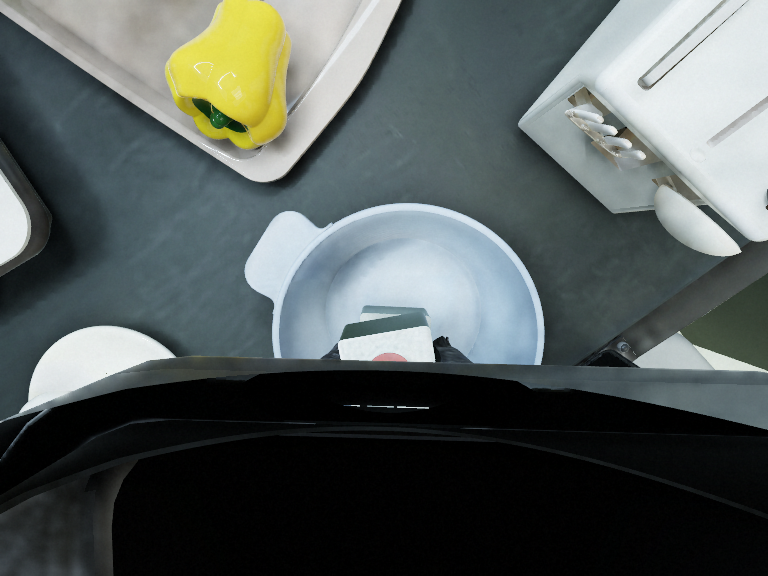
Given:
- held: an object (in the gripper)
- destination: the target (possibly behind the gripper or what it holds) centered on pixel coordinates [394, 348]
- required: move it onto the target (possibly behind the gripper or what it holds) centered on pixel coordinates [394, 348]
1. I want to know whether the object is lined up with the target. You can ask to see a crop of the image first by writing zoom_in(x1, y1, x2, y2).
zoom_in(300, 250, 490, 440)
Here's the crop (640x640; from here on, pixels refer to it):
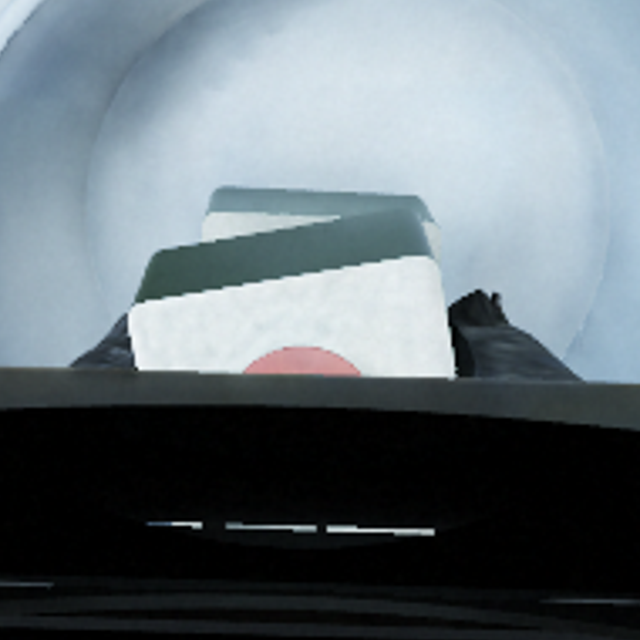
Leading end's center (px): (304, 349)
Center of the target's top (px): (316, 331)
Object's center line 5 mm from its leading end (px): (305, 364)
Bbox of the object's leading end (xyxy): [145, 203, 459, 488]
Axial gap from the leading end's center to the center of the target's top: 2.03 cm
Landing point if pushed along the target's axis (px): (302, 308)

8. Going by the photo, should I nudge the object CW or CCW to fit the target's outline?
Nudge it 13° CW.

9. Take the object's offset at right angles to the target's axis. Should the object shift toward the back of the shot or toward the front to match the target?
Toward the back

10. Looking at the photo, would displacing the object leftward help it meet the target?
No

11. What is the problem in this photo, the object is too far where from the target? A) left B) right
A
